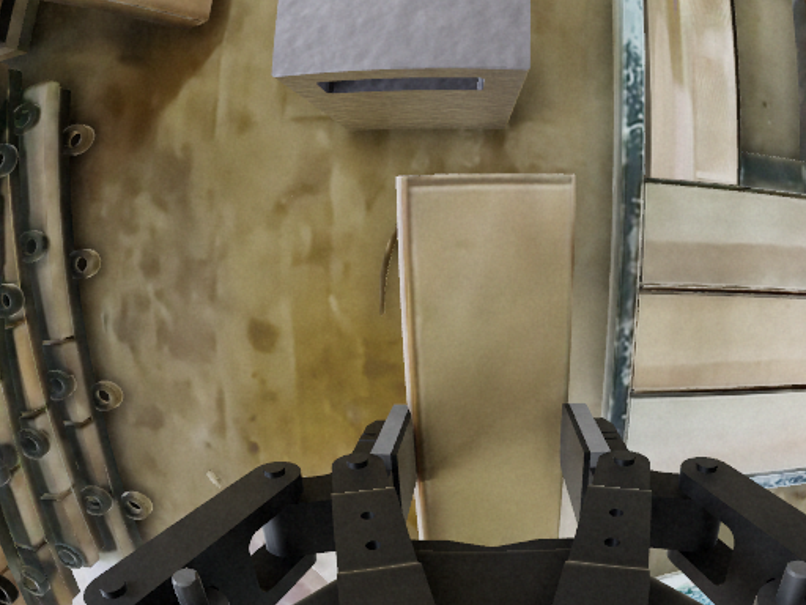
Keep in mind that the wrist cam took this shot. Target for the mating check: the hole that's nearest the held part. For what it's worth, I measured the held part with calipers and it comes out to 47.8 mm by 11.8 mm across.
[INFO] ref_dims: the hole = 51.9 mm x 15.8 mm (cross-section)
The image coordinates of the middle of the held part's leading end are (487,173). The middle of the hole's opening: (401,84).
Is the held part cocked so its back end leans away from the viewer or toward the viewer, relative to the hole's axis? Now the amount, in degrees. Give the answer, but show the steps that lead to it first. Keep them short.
If it were straight, the held part would be seen about 85° from end-on
It's seen about 90° from end-on
Its back end leans 90 - 85 = 5° away from the viewer, so its leading end points toward the viewer
Answer: away, 5 degrees
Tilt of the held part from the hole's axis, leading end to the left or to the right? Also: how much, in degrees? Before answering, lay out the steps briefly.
Leading end at (487,173)
50 mm back along its center line: (488,351)
If it were straight, that would be at (484,356)
The difference has a component of 5.3 px to the right
At about 3.53 px/mm, that's 5.3 / 3.53 = 1.5 mm
Its back end leans asin(1.5 / 50) = 2° that way, so its leading end points to the left
Answer: left, 2 degrees
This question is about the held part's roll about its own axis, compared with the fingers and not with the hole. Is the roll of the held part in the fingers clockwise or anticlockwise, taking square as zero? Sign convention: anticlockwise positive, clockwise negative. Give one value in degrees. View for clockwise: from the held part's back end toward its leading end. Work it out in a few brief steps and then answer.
Across its leading end, its midline runs from (398,176) to (568,174)
Square in the fingers, that would run from (398,175) to (576,174)
So it's rolled about 17° clockwise
Answer: -17
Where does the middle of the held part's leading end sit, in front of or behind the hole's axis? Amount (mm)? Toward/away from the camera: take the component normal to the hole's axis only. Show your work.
Leading end at (487,173), hole at (401,84)
Gap along the axis ≈ 31.0 mm
Pushed straight in, it lands at (489,63)
Its miss has a component of 22.4 px toward the viewer
Scale that way ≈ 0.91 px/mm
Offset = 22.4 / 0.91 = 24.6 mm
Answer: in front, 24.6 mm
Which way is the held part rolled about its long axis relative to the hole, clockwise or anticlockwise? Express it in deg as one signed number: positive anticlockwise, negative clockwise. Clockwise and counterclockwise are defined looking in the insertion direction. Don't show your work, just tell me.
-16
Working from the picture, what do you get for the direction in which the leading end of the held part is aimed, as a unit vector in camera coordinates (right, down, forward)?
[0.00, -0.96, -0.30]
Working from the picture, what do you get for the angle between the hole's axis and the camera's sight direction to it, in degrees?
75 degrees
